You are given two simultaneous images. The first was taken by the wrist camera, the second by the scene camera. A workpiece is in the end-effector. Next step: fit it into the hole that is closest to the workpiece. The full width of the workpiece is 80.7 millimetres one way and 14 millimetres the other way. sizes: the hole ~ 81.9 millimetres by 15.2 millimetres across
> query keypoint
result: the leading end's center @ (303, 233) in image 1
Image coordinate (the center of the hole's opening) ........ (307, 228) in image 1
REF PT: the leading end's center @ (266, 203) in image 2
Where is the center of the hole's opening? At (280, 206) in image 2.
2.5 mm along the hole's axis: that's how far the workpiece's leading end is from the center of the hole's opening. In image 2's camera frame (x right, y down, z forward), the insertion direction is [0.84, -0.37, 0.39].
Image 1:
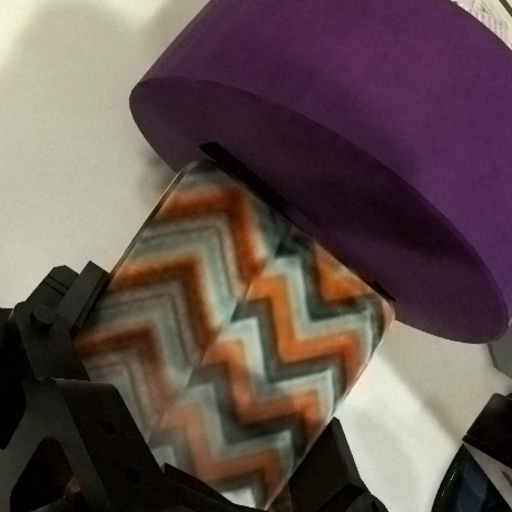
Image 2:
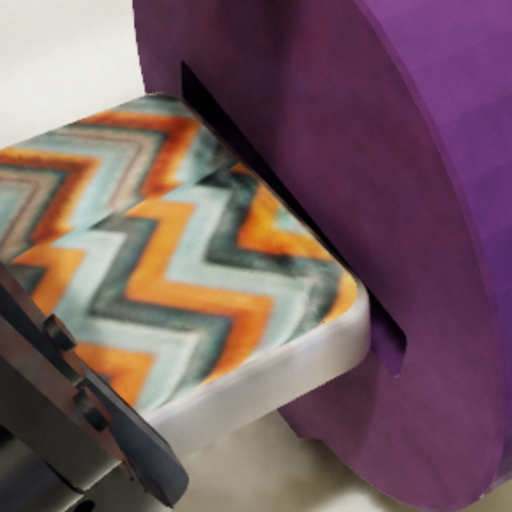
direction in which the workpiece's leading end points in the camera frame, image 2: [0.85, -0.37, 0.38]
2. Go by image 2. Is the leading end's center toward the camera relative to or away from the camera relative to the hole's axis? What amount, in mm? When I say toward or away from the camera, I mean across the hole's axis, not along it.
toward, 0.7 mm
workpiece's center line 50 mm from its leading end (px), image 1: (209, 372)
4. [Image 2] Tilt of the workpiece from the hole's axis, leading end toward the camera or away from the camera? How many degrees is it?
toward, 0.7°
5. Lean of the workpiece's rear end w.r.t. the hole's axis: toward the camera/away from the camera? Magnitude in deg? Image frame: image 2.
away, 0.7°
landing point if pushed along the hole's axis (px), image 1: (307, 227)
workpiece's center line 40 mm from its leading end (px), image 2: (76, 287)
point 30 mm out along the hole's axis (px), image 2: (142, 269)
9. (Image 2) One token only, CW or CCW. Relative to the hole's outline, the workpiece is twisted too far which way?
CCW
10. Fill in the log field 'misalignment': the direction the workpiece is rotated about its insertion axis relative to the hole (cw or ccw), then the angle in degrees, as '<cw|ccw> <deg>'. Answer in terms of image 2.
ccw 11.2
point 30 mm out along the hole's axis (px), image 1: (253, 310)
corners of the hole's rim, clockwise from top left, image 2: (180, 56), (408, 338), (397, 383), (182, 107)
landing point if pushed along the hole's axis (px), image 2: (277, 198)
